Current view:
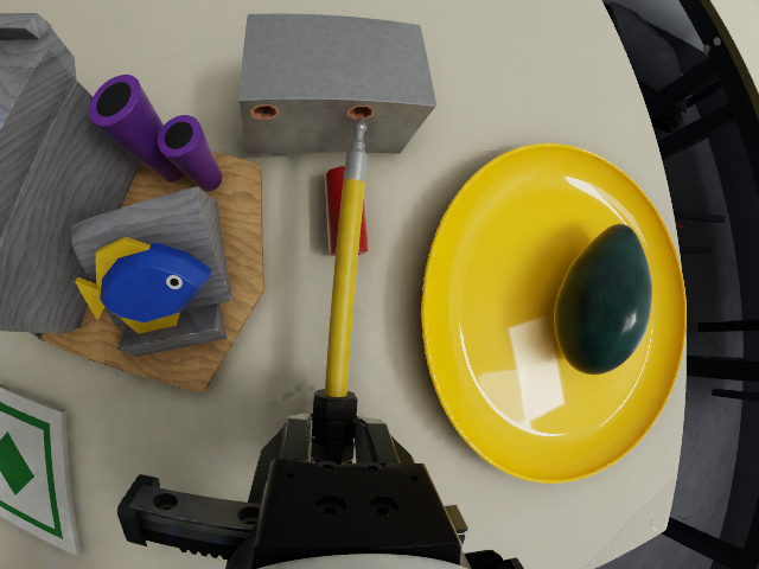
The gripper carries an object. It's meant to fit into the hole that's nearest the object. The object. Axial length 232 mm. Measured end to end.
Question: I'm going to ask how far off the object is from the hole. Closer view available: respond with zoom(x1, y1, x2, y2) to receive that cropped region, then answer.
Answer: zoom(310, 60, 430, 180)
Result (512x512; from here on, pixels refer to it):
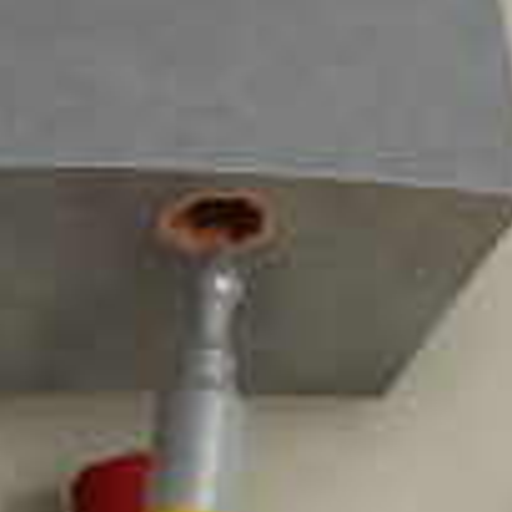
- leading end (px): (217, 249)
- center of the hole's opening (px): (216, 223)
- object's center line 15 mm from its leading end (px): (203, 380)
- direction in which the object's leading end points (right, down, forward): [0.09, -1.00, 0.03]
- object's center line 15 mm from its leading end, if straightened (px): (229, 376)
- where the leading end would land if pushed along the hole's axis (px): (215, 221)

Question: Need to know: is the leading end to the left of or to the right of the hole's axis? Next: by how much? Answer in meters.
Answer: 0.0001 m left

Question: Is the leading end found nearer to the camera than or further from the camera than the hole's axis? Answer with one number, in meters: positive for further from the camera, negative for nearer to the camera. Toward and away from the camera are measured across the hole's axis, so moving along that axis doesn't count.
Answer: -0.0003

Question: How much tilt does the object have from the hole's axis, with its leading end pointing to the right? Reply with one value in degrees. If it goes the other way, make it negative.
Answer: 10

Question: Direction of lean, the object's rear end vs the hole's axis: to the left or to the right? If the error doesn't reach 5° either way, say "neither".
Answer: left

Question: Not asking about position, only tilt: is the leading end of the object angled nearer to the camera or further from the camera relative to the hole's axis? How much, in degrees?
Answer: 3° nearer
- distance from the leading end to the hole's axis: 0.0003 m
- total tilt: 11°
